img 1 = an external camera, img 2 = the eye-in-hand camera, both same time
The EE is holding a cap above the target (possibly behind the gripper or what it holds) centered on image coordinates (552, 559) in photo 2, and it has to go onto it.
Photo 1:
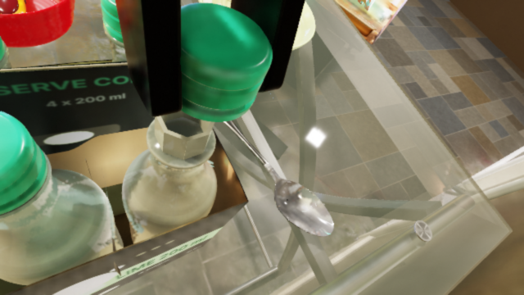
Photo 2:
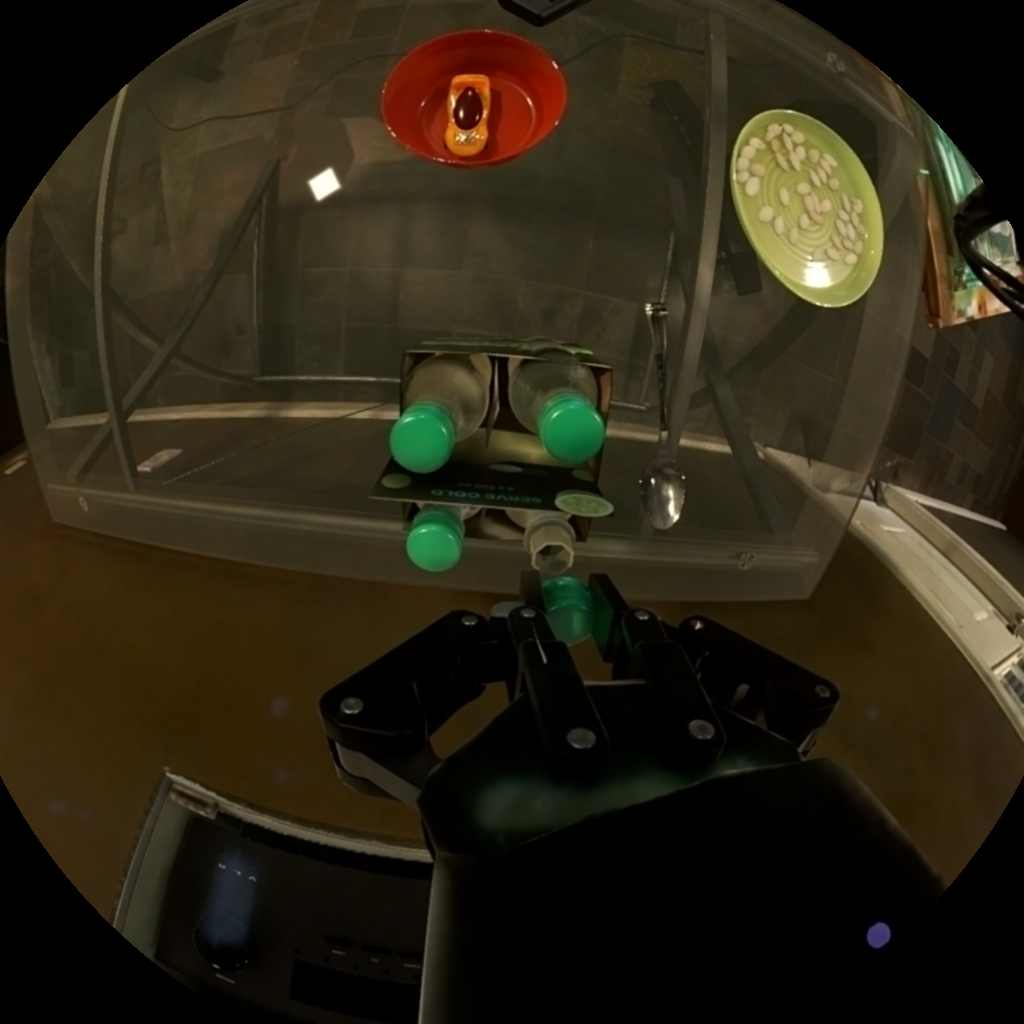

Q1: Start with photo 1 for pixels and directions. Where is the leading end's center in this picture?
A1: [210, 86]
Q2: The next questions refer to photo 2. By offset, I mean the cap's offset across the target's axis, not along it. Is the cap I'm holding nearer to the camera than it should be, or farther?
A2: It's farther than it should be.
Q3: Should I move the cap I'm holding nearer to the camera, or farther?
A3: I should move it nearer.
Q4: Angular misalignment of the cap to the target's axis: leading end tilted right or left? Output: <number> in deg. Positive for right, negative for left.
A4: 0
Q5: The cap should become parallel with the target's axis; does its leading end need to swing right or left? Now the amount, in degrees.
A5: 0°
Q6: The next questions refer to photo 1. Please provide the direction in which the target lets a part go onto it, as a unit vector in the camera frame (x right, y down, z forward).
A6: [-0.33, 0.49, 0.81]
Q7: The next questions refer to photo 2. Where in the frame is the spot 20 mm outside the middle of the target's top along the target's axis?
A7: [557, 587]
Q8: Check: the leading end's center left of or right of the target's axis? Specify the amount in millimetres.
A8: 0.6 mm right
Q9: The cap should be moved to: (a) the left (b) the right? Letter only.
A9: a
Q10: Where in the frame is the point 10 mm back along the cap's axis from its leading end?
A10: [563, 615]
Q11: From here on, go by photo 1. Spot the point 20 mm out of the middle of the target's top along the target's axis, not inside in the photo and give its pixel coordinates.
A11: [194, 74]
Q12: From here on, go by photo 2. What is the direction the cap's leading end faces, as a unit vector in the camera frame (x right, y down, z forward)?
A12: [-0.01, -0.48, 0.88]
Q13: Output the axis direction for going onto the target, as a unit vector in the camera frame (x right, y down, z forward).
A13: [-0.02, -0.50, 0.86]
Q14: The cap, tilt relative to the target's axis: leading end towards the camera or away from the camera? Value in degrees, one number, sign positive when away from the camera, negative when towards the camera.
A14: 2
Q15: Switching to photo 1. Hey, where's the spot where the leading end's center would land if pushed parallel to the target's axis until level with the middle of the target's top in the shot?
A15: [199, 127]
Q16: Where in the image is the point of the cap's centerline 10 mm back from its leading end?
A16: [216, 58]
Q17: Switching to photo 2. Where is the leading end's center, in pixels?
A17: [560, 599]
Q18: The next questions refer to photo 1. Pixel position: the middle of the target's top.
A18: [186, 115]
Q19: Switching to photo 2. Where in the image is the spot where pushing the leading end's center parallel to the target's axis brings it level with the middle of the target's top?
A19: [555, 569]
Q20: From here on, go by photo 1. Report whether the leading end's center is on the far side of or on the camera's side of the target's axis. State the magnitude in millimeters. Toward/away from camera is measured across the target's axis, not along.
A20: 3.7 mm to the camera's side
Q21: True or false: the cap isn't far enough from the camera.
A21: True
